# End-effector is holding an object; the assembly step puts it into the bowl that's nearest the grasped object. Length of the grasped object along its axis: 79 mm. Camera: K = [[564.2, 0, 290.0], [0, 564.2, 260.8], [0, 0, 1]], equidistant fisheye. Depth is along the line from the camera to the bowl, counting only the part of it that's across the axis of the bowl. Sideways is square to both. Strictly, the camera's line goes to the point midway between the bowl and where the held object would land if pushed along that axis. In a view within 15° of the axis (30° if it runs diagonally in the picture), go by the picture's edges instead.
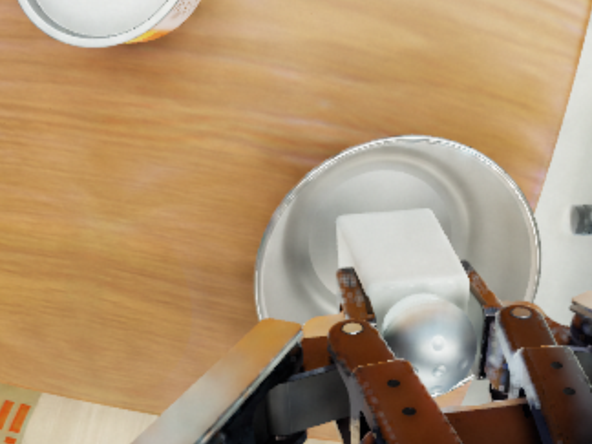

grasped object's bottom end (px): [385, 256]
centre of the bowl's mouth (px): [405, 286]
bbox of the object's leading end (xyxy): [335, 207, 431, 304]
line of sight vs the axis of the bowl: 29 degrees
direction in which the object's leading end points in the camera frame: [-0.01, -0.36, 0.93]
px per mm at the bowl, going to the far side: 2.2
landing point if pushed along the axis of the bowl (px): [382, 250]
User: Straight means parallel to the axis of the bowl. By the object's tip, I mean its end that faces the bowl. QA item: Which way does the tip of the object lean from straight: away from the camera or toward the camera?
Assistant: The tip leans 2° away from the camera.
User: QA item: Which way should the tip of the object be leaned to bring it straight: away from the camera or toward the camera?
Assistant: The tip should be leaned 2° toward the camera.
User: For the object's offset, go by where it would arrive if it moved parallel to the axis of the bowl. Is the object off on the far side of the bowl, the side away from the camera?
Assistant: No
